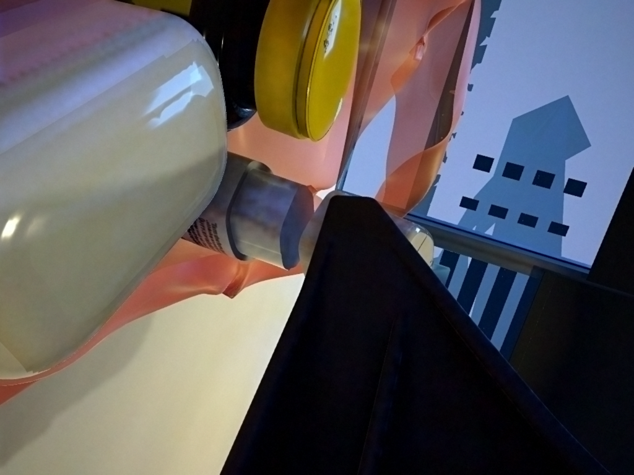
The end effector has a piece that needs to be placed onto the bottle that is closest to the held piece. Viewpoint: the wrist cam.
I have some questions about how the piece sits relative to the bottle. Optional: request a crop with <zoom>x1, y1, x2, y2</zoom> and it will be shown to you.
<zoom>190, 150, 380, 340</zoom>
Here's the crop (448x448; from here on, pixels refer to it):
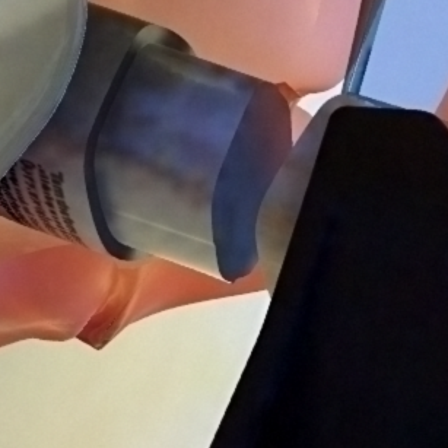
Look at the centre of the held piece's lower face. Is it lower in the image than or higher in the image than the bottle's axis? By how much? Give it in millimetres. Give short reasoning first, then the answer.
Leading end at (343, 223), bottle at (256, 188)
Gap along the axis ≈ 12.5 mm
Pushed straight on, it lands at (257, 194)
Its miss has a component of 4.5 px toward the bottom of the picture
Scale that way ≈ 7.35 px/mm
Offset = 4.5 / 7.35 = 0.6 mm
So: lower, 0.6 mm
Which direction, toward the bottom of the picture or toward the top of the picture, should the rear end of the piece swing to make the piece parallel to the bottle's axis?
up
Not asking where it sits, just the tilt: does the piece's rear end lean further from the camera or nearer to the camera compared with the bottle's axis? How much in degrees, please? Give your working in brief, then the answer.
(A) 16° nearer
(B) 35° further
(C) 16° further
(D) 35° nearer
If it were straight, the piece would be seen about 82° from end-on
It's seen about 66° from end-on
Its rear end leans 82 - 66 = 16° nearer to the camera, so its leading end points further from the camera
So: A
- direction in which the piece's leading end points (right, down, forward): [-0.80, -0.39, 0.46]
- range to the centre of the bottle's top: 13.1 cm
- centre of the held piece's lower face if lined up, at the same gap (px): (342, 218)
